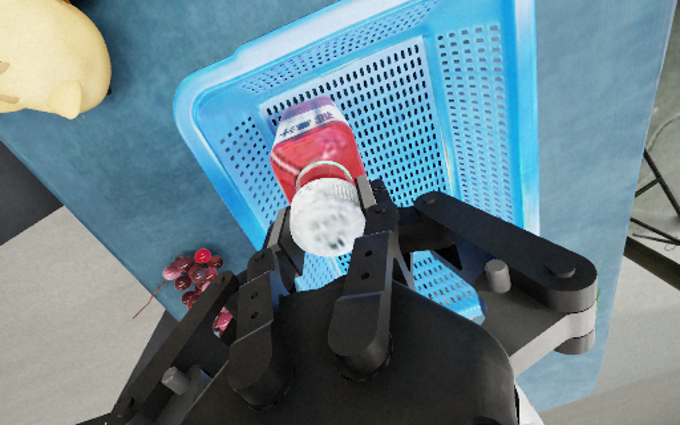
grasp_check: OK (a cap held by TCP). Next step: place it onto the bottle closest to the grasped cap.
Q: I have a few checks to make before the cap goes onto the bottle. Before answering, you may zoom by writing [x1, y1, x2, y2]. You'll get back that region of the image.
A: [220, 150, 360, 290]
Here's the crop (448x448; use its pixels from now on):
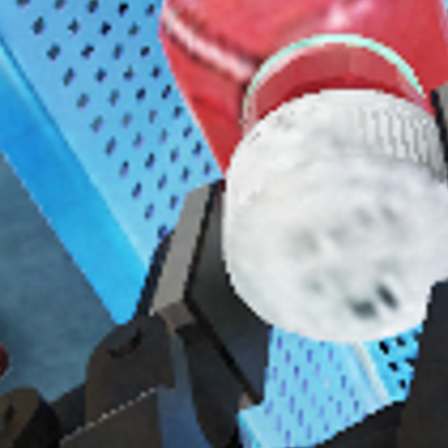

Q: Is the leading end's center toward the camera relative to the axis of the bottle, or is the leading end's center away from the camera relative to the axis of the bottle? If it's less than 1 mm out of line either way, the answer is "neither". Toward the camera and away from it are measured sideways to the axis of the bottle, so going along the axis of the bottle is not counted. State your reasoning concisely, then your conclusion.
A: Leading end at (346, 192), bottle at (343, 168)
Gap along the axis ≈ 4.9 mm
Pushed straight on, it lands at (344, 179)
Its miss has a component of 10.7 px away from the camera
Scale that way ≈ 5.16 px/mm
Offset = 10.7 / 5.16 = 2.1 mm
=> away

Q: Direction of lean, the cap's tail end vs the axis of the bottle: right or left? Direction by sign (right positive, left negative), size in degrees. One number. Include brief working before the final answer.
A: Leading end at (346, 192)
10 mm back along its center line: (350, 230)
If it were straight, that would be at (351, 222)
The difference has a component of 2.9 px left
At about 6.29 px/mm, that's 2.9 / 6.29 = 0.5 mm
Its tail end leans asin(0.5 / 10) = 3° that way, so its leading end points right
=> -3

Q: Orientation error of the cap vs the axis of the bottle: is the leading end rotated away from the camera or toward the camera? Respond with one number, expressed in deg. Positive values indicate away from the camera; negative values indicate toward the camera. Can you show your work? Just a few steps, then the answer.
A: If it were straight, the cap would be seen about 29° from end-on
It's seen about 37° from end-on
Its tail end leans 37 - 29 = 8° away from the camera, so its leading end points toward the camera
=> -8

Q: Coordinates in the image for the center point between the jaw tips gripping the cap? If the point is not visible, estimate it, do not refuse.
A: (349, 194)

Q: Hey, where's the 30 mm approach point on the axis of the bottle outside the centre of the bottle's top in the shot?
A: (359, 262)

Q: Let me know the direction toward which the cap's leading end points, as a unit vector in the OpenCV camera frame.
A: [-0.09, -0.61, 0.79]

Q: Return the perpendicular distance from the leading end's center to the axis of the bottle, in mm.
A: 2.1 mm
